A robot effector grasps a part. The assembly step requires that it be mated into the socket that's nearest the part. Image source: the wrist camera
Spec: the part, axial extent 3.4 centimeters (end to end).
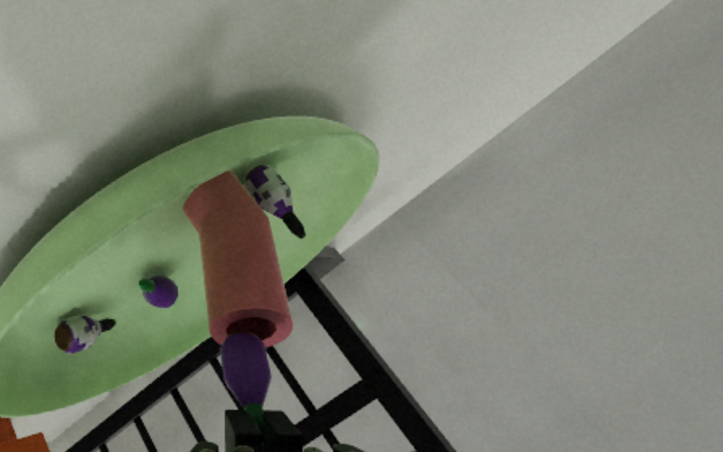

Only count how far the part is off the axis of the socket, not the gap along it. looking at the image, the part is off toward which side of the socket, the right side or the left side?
the left side
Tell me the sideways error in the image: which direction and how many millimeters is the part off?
Left, 4 mm
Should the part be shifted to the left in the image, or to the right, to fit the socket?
It should be shifted to the right.
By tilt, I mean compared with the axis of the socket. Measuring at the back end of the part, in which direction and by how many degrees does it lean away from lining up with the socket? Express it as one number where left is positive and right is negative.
-2°
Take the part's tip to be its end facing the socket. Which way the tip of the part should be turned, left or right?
It should be turned to the right.
